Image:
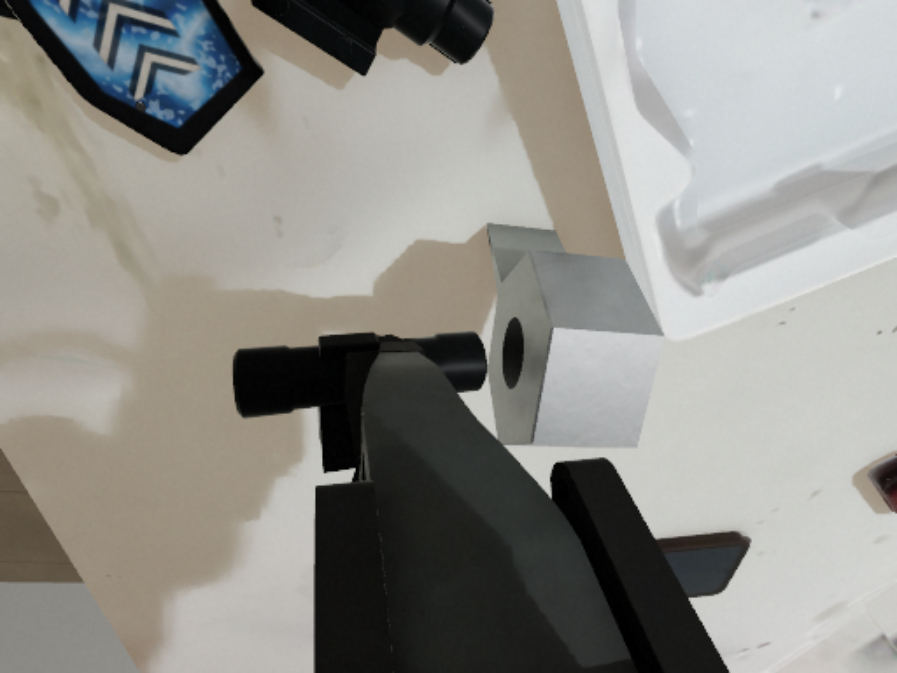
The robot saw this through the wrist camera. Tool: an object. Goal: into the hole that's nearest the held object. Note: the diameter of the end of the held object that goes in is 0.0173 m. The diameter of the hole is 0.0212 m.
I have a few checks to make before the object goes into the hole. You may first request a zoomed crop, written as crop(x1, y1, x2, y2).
crop(260, 200, 580, 520)
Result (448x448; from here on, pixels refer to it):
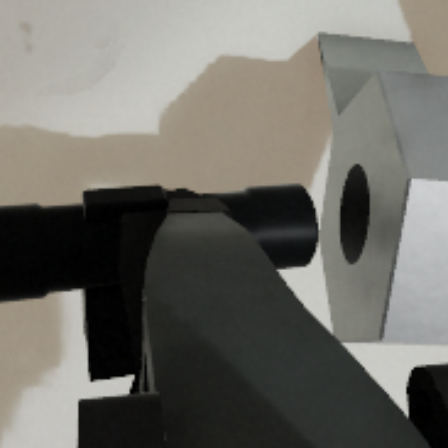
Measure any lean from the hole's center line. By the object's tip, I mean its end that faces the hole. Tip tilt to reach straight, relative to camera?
8° toward the camera.
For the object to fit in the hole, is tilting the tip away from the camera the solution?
No
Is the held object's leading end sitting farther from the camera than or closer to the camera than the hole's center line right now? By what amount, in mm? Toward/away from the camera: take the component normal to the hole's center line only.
0.8 mm closer
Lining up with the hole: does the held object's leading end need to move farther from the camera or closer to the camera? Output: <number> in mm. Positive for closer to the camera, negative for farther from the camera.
-0.8
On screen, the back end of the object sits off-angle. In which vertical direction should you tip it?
Up
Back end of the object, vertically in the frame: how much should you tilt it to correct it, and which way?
8°, up
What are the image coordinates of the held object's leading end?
[304, 224]
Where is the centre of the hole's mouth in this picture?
[353, 213]
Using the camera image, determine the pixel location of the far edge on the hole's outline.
[339, 213]
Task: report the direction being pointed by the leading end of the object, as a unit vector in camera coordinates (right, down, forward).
[0.95, -0.08, 0.30]
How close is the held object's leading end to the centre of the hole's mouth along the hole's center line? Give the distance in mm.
10.6 mm
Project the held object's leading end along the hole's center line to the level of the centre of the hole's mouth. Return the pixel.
[353, 227]
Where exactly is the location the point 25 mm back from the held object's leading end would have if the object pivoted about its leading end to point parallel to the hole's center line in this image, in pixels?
[183, 216]
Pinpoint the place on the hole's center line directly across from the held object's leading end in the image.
[304, 210]
